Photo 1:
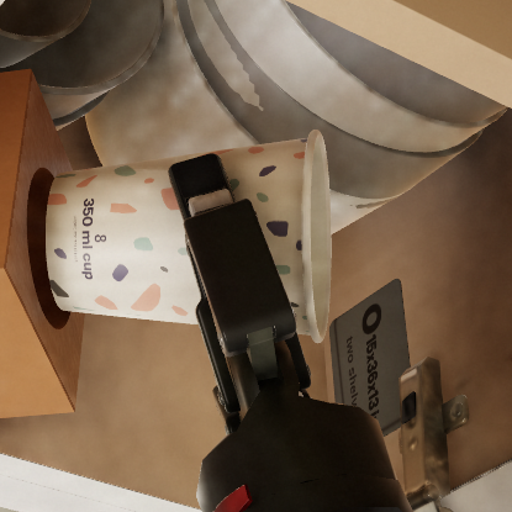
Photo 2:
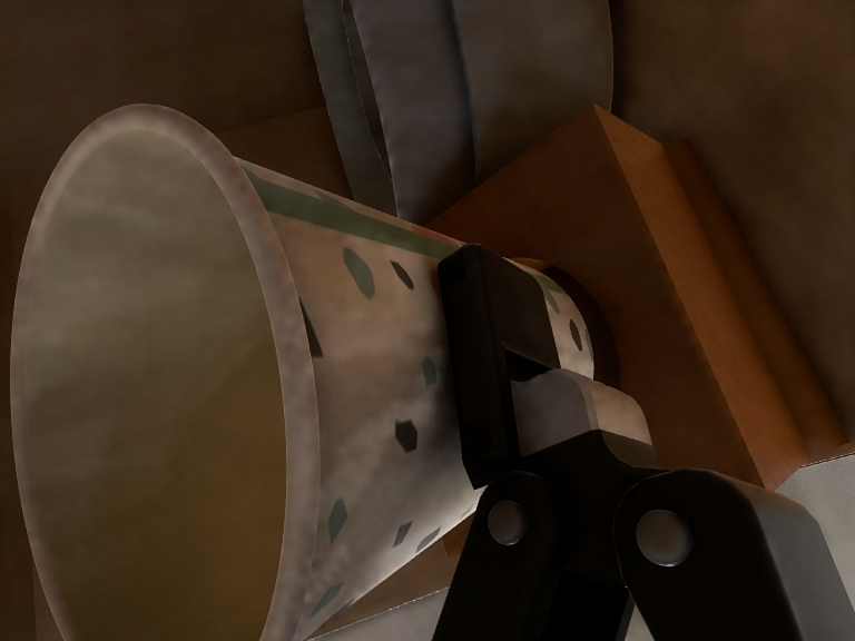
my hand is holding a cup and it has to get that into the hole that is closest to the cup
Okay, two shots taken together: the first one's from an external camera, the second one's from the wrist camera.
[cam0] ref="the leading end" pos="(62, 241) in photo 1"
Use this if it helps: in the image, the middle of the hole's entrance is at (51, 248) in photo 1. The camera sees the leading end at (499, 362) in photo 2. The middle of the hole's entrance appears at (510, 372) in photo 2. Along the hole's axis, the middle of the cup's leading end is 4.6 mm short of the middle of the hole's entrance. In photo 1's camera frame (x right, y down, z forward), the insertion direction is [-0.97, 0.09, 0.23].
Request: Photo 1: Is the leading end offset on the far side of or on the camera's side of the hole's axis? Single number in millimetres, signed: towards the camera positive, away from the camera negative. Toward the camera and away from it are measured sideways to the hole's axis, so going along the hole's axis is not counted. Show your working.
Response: Photo 1: leading end at (62, 241), hole at (51, 248)
Photo 2: leading end at (499, 362), hole at (510, 372)
Let g be the gap along the axis, d the offset away from photo 1's camera, and s the offset downward in photo 1
s ≈ -2.3 mm
In photo 1 it looks 5.2 mm out along the axis: 0.96 g + 0.27 d = 5.2
In photo 2 it looks -3.5 mm across the axis (down is positive): -0.81 d + 0.58 s = -3.5
Solving: g = 4.7 mm, d = 2.7 mm
Answer: -2.7
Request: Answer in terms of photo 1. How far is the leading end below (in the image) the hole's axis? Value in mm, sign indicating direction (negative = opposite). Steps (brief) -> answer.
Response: Leading end at (62, 241), hole at (51, 248)
Gap along the axis ≈ 4.6 mm
Pushed straight in, it lands at (52, 243)
Its miss has a component of 5.5 px up in the image
Scale that way ≈ 2.33 px/mm
Offset = 5.5 / 2.33 = 2.4 mm
Answer: -2.4
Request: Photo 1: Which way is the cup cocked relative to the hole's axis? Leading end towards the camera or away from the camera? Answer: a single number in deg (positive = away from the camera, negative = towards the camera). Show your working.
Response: If it were straight, the cup would be seen about 75° from end-on
It's seen about 76° from end-on
Its back end leans 76 - 75 = 1° away from the camera, so its leading end points towards the camera
Answer: -1
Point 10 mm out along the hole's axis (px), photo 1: (73, 246)
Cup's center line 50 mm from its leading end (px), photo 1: (177, 240)
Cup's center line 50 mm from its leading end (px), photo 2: (387, 378)
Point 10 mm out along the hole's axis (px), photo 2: (491, 375)
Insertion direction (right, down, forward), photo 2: [0.68, 0.00, 0.73]
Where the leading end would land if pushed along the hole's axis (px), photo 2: (508, 361)
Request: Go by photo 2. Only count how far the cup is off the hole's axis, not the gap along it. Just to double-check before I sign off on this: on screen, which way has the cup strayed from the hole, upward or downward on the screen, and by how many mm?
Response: Upward, 3.5 mm
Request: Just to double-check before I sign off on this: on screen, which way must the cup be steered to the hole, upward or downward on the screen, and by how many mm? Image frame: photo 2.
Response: Downward, 3.5 mm
